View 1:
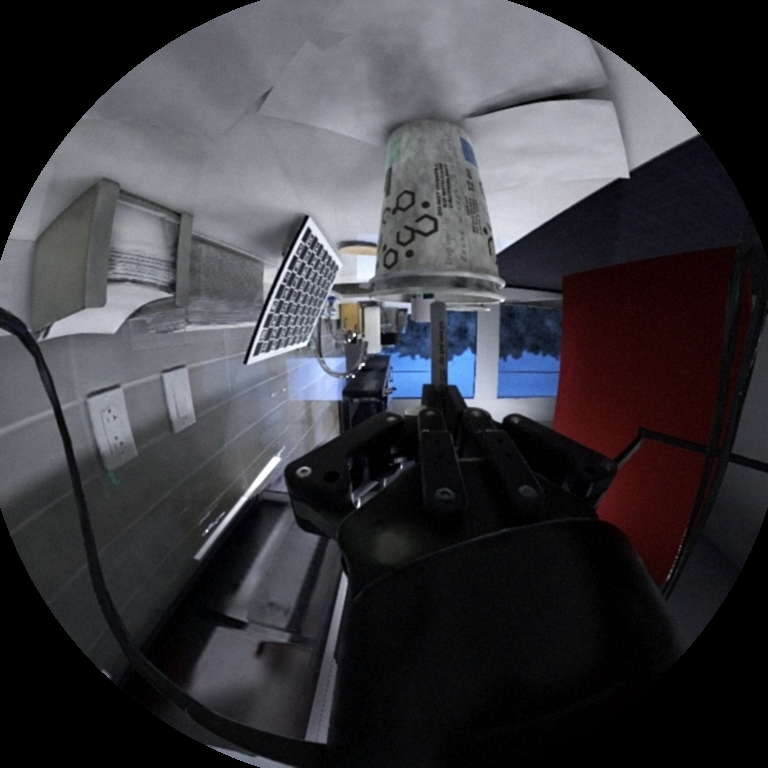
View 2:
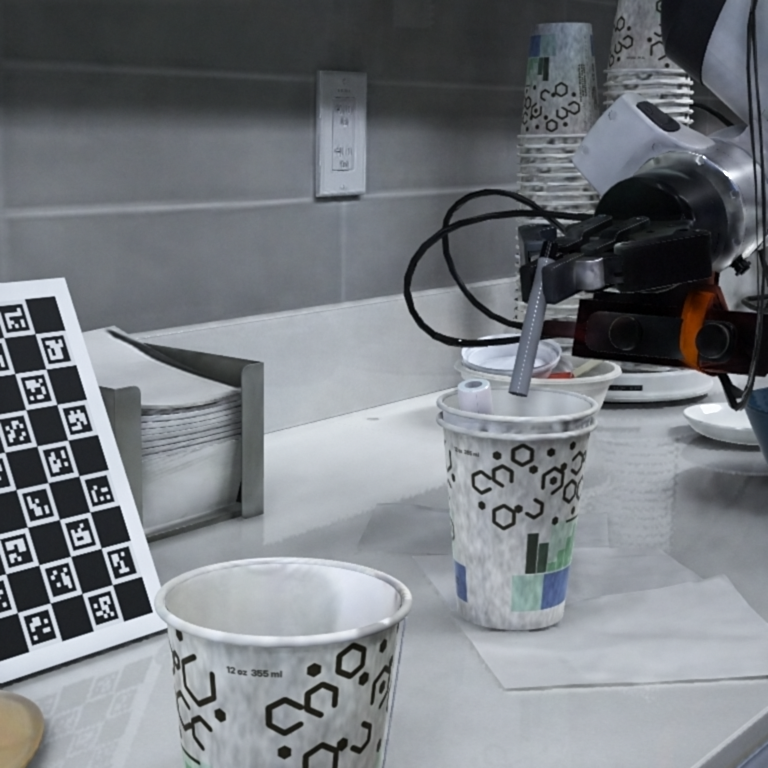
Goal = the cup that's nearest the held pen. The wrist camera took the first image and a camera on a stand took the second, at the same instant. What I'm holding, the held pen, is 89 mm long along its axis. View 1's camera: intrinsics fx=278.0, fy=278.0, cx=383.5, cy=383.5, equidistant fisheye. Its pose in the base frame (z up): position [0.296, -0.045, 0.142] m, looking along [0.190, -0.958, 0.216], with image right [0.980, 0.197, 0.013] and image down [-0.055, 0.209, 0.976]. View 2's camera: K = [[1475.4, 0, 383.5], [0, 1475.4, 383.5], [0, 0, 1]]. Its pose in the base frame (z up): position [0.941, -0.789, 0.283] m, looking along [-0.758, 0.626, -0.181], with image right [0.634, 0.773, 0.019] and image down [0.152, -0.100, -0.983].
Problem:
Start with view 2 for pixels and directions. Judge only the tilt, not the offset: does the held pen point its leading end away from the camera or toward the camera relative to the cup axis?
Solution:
Toward
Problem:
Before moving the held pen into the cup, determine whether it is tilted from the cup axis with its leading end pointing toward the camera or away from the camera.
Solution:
Toward
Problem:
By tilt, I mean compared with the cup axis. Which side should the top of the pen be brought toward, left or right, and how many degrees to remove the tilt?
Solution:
Left, 10°
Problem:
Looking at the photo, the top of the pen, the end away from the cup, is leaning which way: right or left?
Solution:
right
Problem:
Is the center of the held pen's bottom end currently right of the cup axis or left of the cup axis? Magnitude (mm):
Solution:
0 mm
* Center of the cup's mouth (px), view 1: x=437, y=298
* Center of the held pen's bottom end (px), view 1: x=437, y=305
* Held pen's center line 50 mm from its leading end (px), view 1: x=439, y=379
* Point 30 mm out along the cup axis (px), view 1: x=437, y=343
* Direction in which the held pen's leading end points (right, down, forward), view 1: [0.04, -0.98, 0.18]
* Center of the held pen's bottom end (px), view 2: x=517, y=394
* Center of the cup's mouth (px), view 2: x=516, y=401
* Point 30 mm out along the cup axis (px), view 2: x=518, y=348
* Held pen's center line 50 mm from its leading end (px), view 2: x=536, y=308
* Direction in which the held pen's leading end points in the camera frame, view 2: [-0.22, 0.96, -0.16]
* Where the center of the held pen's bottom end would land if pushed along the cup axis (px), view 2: x=517, y=401
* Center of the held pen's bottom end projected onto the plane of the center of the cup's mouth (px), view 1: x=437, y=298
